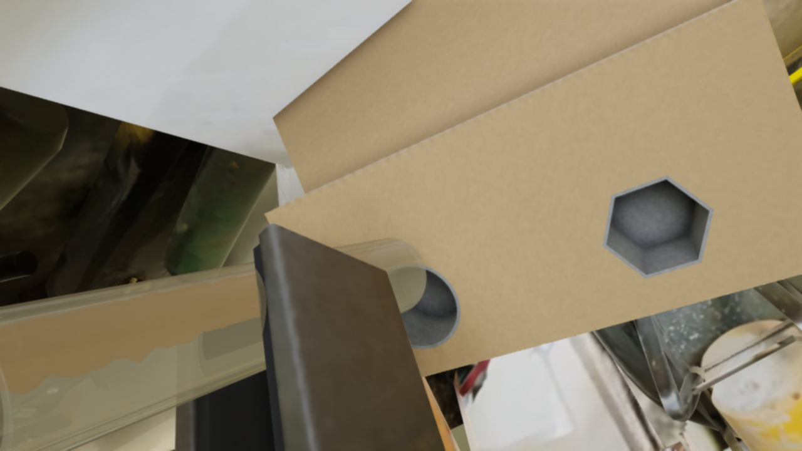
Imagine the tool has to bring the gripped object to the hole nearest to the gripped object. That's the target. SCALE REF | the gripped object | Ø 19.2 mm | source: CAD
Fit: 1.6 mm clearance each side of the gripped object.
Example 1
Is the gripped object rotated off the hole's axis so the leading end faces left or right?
Right
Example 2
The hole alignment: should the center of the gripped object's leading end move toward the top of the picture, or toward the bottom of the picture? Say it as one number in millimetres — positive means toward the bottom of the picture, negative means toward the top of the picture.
9.6
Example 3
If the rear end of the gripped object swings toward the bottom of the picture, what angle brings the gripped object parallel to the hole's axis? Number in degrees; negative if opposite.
11.1
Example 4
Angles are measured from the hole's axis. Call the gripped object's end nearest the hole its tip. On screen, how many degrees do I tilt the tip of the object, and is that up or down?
11.1°, up
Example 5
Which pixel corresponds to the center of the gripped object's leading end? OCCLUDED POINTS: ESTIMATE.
(392, 275)
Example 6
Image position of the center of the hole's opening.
(415, 307)
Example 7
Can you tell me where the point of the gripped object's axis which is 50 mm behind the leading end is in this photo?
(261, 313)
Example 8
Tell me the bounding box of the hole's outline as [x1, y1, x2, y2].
[375, 267, 457, 345]
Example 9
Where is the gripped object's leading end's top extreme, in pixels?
(396, 238)
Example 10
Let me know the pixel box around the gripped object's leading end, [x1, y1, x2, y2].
[360, 238, 426, 312]
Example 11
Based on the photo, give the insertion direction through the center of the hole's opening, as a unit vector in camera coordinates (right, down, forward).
[0.32, -0.28, 0.90]
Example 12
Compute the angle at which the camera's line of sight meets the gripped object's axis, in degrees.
29.9 deg
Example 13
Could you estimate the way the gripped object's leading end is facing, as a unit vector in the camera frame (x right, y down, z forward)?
[0.47, -0.07, 0.88]
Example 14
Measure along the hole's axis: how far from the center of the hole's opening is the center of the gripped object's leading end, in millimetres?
3.7 mm
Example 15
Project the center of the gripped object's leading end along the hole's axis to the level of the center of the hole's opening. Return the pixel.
(397, 270)
